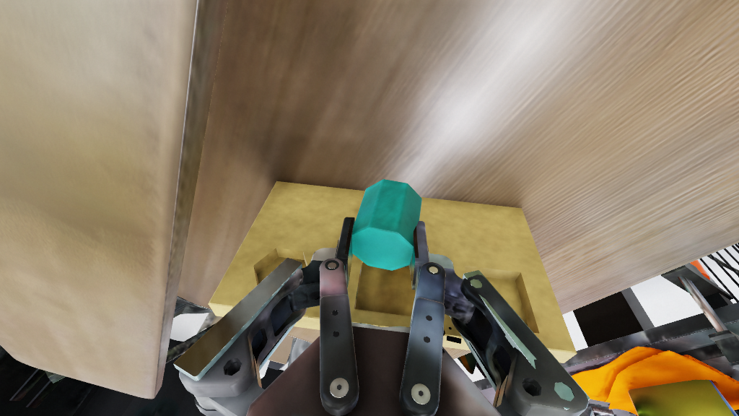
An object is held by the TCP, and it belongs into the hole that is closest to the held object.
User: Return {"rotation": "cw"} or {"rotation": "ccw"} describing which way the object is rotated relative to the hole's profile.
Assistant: {"rotation": "cw"}
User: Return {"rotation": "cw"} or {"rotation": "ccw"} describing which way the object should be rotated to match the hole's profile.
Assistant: {"rotation": "ccw"}
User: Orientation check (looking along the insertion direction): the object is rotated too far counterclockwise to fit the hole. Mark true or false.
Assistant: False
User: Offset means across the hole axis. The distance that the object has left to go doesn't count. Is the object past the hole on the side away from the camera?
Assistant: Yes
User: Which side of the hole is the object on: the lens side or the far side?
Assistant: the far side
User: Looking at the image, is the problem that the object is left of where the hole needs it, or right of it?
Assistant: It's left of it.
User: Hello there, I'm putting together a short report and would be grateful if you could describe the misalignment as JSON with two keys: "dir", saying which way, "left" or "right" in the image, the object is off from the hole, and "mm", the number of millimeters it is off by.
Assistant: {"dir": "left", "mm": 6}
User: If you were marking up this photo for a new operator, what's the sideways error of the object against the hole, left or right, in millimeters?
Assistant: Left, 6 mm
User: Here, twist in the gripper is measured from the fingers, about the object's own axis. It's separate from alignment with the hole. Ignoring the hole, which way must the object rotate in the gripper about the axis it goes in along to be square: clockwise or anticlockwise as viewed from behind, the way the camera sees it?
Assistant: anticlockwise
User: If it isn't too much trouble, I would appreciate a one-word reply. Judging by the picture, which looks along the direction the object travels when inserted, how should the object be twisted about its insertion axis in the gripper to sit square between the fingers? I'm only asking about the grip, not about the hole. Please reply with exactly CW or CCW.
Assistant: CCW
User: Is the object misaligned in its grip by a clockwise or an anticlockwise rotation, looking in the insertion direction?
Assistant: Clockwise
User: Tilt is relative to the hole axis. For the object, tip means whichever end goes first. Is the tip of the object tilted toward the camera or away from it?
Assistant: away
